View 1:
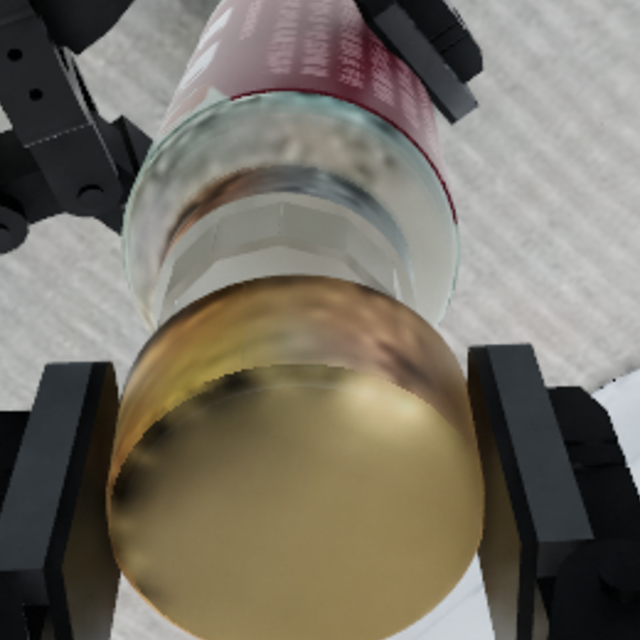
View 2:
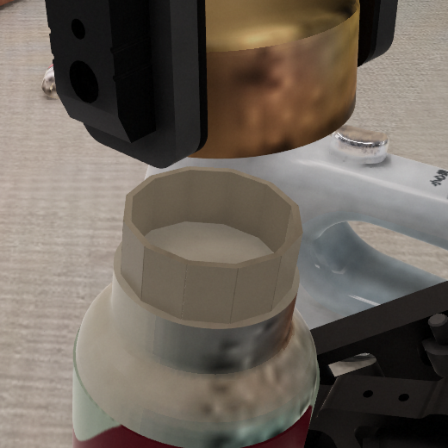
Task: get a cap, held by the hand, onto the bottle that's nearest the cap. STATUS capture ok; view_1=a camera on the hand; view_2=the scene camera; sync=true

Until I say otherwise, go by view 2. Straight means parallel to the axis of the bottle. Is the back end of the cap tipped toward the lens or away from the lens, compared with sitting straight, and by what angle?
Away from the lens, 4°

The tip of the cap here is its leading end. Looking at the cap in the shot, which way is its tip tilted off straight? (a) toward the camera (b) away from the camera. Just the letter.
a

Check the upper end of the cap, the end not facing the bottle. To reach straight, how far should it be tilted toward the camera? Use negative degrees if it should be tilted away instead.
4°

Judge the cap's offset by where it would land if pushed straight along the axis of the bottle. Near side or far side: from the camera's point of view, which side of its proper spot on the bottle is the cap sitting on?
Near side

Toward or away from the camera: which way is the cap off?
Toward the camera

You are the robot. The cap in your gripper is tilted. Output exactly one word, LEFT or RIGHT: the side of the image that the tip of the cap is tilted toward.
RIGHT

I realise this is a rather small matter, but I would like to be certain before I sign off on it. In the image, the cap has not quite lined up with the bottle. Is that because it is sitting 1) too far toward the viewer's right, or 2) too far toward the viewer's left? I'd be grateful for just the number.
1

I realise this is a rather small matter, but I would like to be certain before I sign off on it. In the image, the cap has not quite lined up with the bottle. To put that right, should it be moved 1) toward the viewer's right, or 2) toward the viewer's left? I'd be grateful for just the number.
2

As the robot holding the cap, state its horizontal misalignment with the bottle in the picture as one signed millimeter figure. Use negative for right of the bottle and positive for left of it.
-0.9 mm
